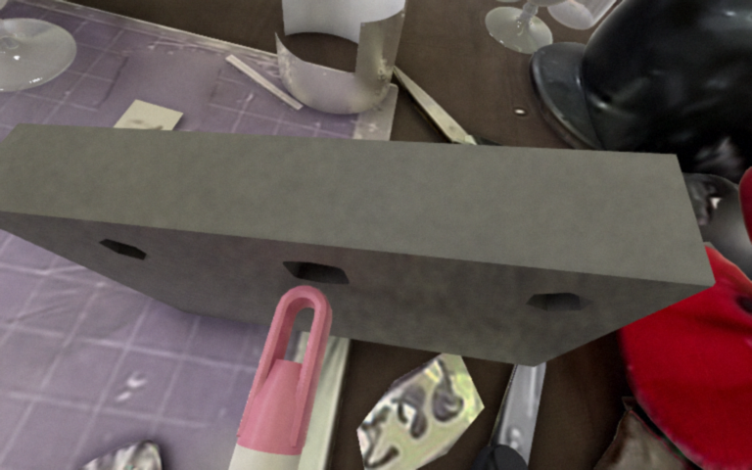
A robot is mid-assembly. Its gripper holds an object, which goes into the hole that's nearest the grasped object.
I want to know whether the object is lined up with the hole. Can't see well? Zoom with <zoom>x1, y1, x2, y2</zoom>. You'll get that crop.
<zoom>240, 210, 470, 440</zoom>
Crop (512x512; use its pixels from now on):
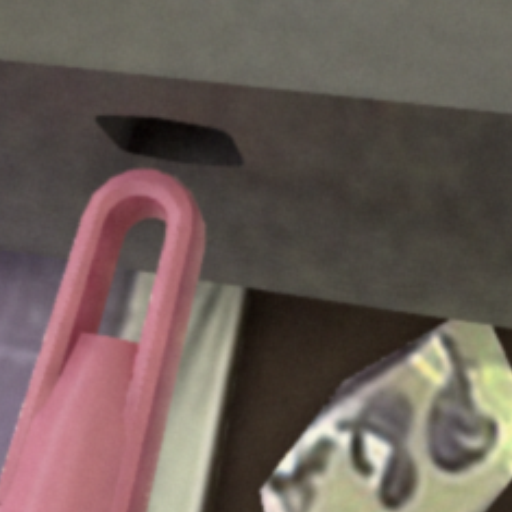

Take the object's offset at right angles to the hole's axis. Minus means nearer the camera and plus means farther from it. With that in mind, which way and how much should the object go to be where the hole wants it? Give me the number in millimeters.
-2.8 mm

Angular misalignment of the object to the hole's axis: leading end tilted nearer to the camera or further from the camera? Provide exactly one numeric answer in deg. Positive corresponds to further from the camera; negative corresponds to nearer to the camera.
-0.3

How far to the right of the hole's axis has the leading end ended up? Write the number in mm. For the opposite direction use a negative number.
-0.2
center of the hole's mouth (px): [171, 142]
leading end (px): [160, 177]
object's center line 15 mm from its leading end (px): [122, 320]
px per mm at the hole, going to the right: 9.4
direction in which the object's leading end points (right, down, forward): [0.17, -0.88, 0.45]
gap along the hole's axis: 3.2 mm
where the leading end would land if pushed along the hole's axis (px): [167, 149]
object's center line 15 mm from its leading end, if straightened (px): [121, 320]
